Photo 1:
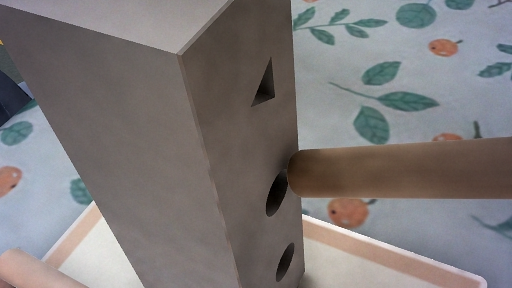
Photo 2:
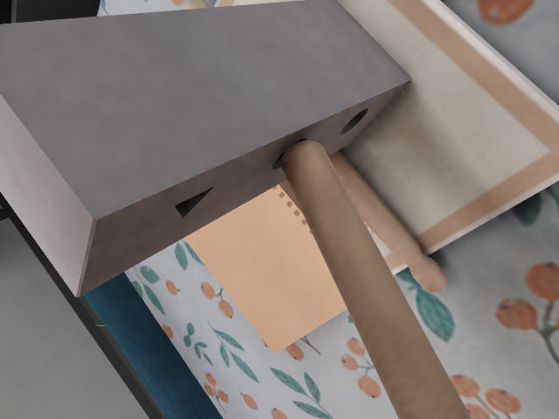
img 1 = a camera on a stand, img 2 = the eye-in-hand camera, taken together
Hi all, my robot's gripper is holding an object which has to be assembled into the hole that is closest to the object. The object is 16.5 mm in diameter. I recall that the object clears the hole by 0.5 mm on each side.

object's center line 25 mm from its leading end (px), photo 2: [326, 205]
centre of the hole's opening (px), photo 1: [277, 192]
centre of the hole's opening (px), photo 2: [289, 154]
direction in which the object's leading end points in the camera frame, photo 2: [-0.35, -0.81, 0.47]
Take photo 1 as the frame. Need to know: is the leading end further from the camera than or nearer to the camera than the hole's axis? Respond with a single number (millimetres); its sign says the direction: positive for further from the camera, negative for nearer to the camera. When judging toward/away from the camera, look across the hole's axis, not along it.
1.1
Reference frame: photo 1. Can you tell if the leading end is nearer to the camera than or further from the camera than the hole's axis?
further
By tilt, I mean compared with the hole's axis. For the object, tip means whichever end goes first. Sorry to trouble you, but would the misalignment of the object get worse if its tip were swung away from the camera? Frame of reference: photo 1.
Yes
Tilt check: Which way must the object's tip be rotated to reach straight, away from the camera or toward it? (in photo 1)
The tip must be rotated 18° toward the camera.
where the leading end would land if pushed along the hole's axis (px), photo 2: [293, 144]
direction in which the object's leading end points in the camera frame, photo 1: [-0.79, 0.06, 0.61]
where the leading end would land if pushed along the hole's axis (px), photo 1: [286, 171]
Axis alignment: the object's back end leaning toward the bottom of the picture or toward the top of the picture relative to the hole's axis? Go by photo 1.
up
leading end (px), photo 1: [293, 173]
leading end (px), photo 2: [298, 150]
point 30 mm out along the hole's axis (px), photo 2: [341, 213]
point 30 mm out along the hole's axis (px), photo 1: [359, 224]
